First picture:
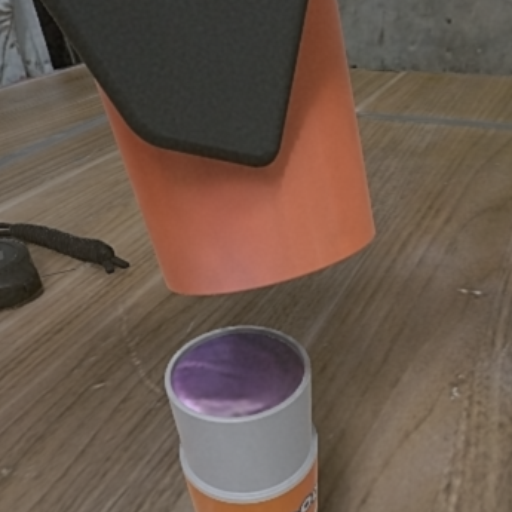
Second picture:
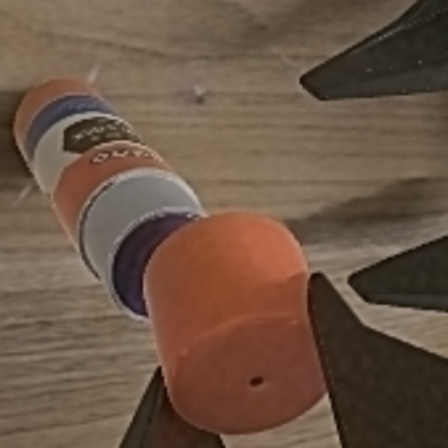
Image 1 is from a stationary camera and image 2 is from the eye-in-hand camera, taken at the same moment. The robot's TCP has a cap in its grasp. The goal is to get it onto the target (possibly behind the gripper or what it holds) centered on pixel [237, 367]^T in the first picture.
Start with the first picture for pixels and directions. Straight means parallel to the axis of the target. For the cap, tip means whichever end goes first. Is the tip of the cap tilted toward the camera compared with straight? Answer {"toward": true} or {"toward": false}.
{"toward": true}

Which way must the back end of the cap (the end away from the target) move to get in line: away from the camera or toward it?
Toward it

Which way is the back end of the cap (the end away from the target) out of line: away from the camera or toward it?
Away from the camera

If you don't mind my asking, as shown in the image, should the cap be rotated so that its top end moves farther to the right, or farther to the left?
Its top end should move 9.5° farther to the right.

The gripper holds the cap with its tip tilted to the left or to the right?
The tip is tilted to the right.

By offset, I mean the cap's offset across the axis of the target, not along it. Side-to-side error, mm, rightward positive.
6.4 mm

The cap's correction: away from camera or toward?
Away from the camera.
